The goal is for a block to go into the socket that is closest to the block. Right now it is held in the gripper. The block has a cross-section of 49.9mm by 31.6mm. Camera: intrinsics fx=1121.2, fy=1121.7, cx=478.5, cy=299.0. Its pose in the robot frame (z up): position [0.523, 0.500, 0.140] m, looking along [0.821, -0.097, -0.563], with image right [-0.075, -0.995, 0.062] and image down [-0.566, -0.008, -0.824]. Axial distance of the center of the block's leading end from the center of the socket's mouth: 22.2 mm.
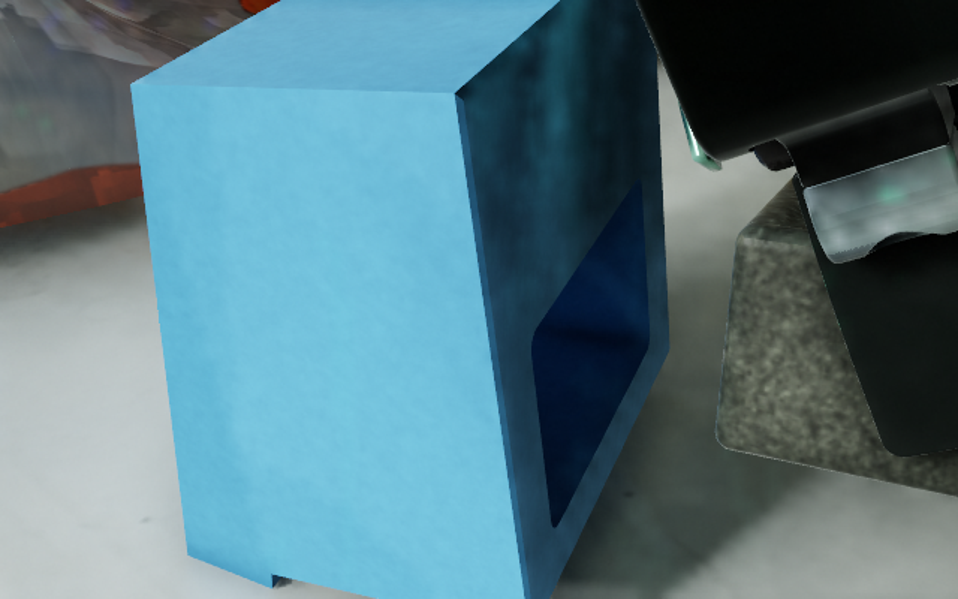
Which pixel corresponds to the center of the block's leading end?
(758, 292)

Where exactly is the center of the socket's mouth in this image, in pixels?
(599, 342)

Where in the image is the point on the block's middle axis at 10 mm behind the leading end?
(826, 302)

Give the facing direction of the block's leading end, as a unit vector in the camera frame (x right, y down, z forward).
[-0.91, -0.16, 0.39]

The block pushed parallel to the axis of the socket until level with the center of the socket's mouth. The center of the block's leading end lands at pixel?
(617, 279)

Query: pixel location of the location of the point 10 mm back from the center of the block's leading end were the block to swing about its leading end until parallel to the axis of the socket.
(827, 298)

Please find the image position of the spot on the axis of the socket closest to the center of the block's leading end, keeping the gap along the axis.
(744, 359)

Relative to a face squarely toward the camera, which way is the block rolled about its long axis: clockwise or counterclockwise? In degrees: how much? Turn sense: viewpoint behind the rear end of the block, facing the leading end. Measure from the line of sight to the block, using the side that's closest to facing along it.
17 deg counterclockwise

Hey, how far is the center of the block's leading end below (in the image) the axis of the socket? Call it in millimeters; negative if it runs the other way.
-10.1

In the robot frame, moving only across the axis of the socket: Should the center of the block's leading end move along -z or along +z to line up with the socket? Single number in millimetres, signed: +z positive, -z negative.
-5.4

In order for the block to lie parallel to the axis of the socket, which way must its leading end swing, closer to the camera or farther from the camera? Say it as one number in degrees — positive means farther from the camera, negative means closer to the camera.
1

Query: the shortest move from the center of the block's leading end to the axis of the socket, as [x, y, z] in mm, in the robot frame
[-9.6, 3.7, -5.4]

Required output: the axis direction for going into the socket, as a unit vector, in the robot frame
[0.45, 0.87, -0.20]

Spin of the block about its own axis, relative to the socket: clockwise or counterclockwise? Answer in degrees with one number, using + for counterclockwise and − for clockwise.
-14

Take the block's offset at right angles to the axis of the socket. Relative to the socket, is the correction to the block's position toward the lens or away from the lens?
Toward the lens

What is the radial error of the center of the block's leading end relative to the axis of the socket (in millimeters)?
11.6
